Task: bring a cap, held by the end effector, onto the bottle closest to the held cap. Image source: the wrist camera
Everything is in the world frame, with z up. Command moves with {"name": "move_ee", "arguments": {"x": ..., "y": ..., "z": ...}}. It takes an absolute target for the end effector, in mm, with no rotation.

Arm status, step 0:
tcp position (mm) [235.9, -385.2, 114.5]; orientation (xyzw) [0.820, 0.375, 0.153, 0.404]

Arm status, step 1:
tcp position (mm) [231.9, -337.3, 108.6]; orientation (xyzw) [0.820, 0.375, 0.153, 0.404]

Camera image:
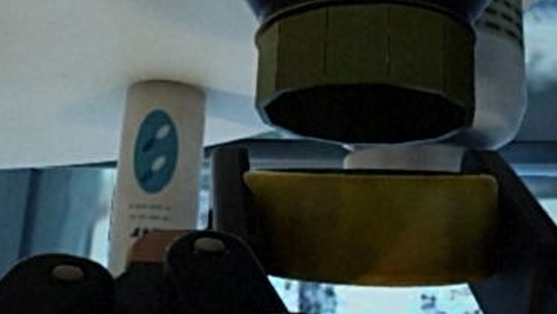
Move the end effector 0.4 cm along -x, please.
{"name": "move_ee", "arguments": {"x": 227.9, "y": -337.3, "z": 108.6}}
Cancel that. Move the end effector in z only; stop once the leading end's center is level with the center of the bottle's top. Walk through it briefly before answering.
Now at [231.9, -337.3, 108.6]
Move by [0.0, 0.0, -8.1]
x: 231.9 + 0.0 = 231.9
y: -337.3 + 0.0 = -337.3
z: 108.6 - 8.1 = 100.5
Answer: {"name": "move_ee", "arguments": {"x": 231.9, "y": -337.3, "z": 100.5}}
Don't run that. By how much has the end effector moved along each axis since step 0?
[-4.0, 47.9, -5.9]
